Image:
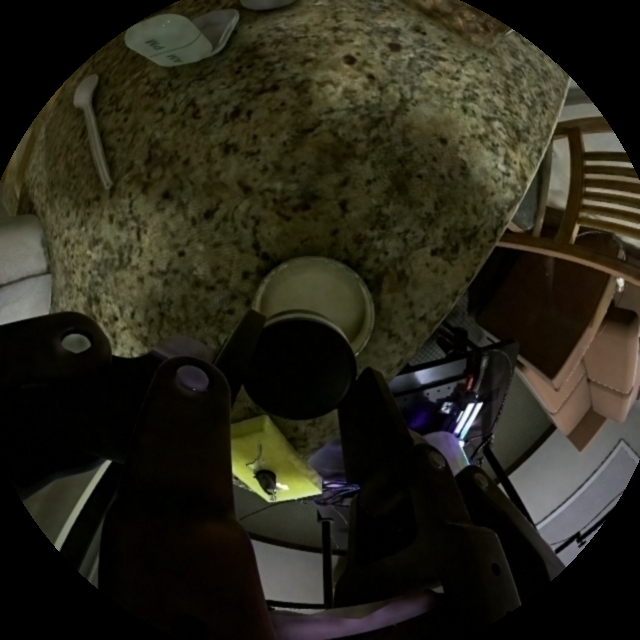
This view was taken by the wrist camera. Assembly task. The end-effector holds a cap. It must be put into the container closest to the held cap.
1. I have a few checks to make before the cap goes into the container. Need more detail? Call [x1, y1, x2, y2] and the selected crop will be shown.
[220, 190, 460, 430]
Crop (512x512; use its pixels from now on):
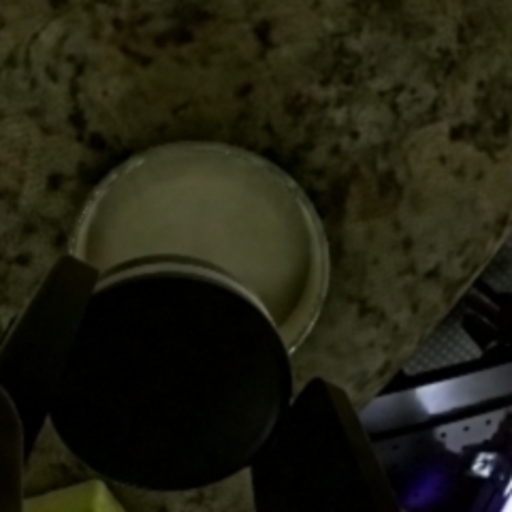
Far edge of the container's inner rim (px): (187, 385)
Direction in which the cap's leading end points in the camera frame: [-0.12, -0.32, 0.94]
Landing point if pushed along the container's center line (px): (178, 265)
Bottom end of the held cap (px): (166, 360)
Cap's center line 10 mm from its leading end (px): (168, 389)

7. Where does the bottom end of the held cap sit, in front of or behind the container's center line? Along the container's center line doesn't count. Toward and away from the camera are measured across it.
In front

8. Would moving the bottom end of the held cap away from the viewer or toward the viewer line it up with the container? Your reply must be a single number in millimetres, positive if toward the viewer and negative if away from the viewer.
-2.8

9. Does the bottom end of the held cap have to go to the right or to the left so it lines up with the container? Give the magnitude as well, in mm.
Right, 5.3 mm

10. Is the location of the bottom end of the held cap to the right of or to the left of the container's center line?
Left

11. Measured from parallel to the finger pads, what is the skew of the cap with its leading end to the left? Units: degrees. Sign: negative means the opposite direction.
0.6
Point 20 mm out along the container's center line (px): (196, 306)
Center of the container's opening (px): (197, 277)
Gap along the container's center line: 52.1 mm
